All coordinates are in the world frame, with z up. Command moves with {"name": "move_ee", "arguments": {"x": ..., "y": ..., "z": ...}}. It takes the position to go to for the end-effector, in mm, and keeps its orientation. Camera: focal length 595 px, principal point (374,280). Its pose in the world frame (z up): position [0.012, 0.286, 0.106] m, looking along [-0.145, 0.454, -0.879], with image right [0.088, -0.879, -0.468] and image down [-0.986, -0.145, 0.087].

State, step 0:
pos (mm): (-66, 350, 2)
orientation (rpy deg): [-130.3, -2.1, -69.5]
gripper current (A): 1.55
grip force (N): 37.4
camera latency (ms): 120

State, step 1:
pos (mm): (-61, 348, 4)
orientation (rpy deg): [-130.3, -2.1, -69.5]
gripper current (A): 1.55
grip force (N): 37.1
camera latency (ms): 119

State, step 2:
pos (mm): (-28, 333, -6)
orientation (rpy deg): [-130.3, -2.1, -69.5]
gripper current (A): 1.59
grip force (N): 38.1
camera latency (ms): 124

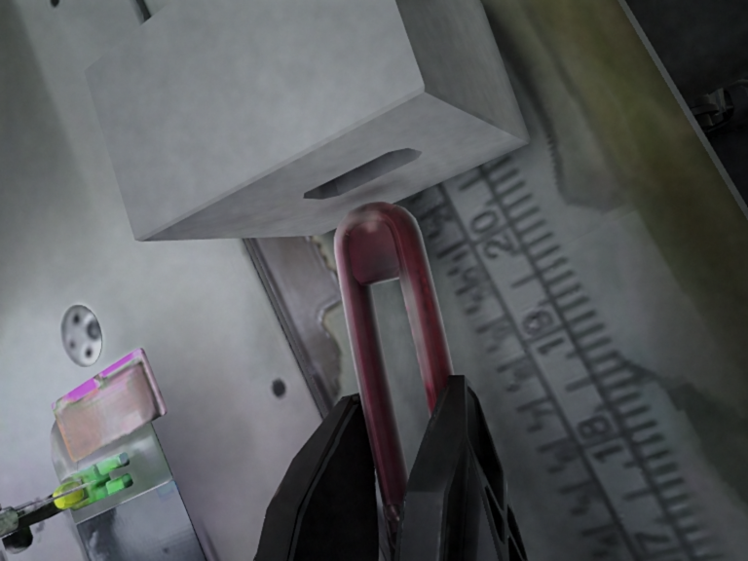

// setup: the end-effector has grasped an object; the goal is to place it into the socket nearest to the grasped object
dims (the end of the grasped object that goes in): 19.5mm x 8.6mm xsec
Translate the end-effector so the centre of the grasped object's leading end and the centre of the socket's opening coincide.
{"name": "move_ee", "arguments": {"x": -22, "y": 327, "z": 9}}
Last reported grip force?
38.1 N
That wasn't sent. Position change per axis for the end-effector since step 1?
(33, -15, -10)
